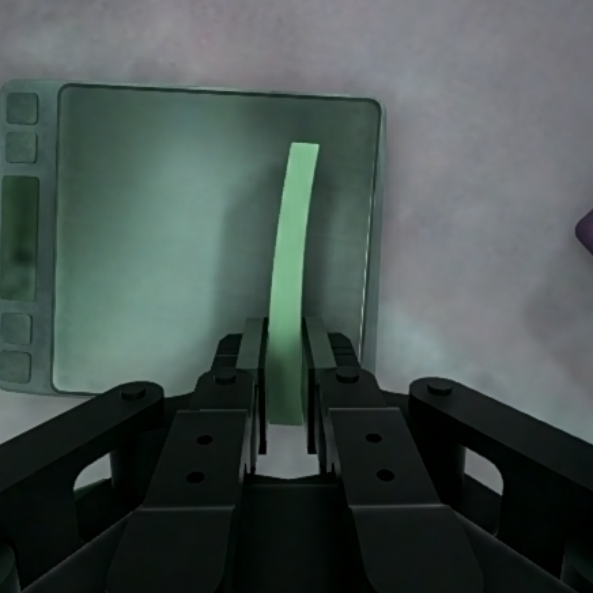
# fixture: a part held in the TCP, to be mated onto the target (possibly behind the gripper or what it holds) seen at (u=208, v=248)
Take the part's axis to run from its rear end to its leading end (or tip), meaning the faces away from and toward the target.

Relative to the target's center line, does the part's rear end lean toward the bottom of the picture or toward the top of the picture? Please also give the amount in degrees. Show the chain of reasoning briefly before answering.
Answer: Leading end at (289, 277)
10 mm back along its center line: (290, 282)
If it were straight, that would be at (288, 280)
The difference has a component of 2.3 px toward the bottom of the picture
At about 3.53 px/mm, that's 2.3 / 3.53 = 0.7 mm
Its rear end leans asin(0.7 / 10) = 4° that way, so its leading end points toward the top of the picture
Final answer: down, 4°
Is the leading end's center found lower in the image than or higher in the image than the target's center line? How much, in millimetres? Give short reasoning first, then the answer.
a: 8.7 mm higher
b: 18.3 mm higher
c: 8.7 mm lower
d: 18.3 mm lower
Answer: Leading end at (289, 277), target at (208, 248)
Gap along the axis ≈ 5.7 mm
Pushed straight on, it lands at (290, 276)
Its miss has a component of 27.7 px toward the bottom of the picture
Scale that way ≈ 3.19 px/mm
Offset = 27.7 / 3.19 = 8.7 mm
Final answer: c
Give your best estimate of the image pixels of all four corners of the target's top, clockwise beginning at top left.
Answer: (56, 80), (383, 97), (362, 417), (41, 394)
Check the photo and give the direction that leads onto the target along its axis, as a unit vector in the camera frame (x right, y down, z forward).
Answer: [0.04, -0.03, 1.00]
